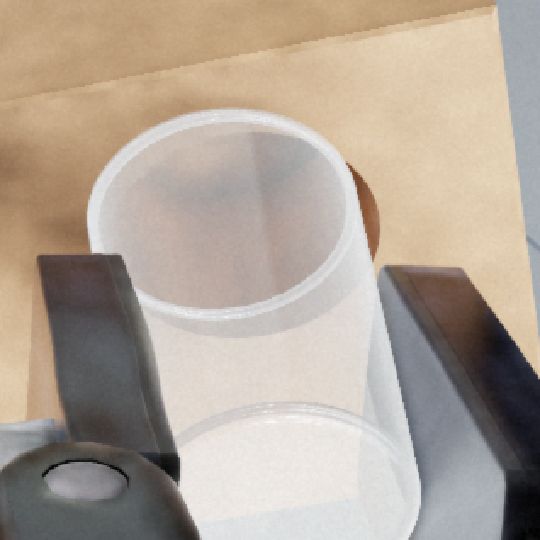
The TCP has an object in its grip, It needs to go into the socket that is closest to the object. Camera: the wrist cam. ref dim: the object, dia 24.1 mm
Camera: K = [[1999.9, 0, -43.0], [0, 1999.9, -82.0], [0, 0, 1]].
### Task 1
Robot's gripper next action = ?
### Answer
Move the object 0.0016 m right and 0.0051 m away from the camera. Then slide it straight in.
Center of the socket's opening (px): (244, 238)
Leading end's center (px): (221, 214)
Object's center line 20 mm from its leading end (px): (251, 377)
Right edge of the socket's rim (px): (379, 218)
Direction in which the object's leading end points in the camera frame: [-0.01, -0.53, 0.85]
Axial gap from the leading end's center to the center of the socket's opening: 0.0022 m
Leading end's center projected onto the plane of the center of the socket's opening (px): (219, 199)
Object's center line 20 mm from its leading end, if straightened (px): (248, 377)
